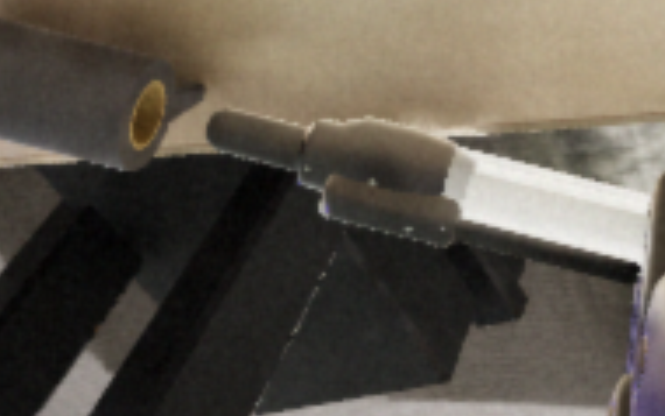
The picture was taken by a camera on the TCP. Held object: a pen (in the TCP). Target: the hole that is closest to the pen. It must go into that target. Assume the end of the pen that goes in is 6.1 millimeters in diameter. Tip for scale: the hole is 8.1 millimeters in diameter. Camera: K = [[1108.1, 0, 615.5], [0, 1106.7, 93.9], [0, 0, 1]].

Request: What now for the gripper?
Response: Shift the pen 2.6 mm toward the viewer. Then push it straight in.
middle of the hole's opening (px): [148, 115]
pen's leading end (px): [211, 126]
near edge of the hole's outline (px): [135, 111]
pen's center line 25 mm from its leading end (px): [392, 171]
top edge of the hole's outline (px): [157, 85]
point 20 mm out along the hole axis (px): [295, 151]
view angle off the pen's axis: 71 degrees
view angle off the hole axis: 67 degrees
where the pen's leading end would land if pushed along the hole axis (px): [157, 112]
